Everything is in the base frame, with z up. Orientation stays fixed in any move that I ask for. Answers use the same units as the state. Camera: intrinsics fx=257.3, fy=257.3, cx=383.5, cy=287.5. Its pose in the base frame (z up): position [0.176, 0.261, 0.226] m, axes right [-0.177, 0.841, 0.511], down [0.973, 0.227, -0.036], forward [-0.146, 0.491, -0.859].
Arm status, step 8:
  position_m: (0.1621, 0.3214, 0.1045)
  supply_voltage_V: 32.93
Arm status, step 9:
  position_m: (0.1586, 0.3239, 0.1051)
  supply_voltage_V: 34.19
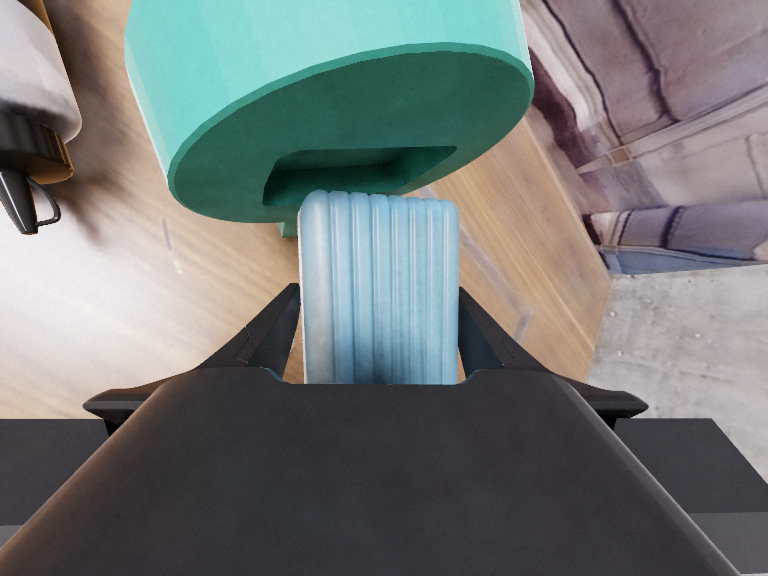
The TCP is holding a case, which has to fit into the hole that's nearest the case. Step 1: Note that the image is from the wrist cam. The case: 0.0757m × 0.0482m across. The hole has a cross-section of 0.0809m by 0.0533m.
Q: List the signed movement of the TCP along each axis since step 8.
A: (-0.0035, 0.0025, 0.0006)

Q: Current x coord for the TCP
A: 0.1586 m

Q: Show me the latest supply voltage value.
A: 34.19 V

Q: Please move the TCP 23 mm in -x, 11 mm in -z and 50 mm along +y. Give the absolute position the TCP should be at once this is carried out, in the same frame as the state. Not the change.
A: (0.1356, 0.3739, 0.0941)
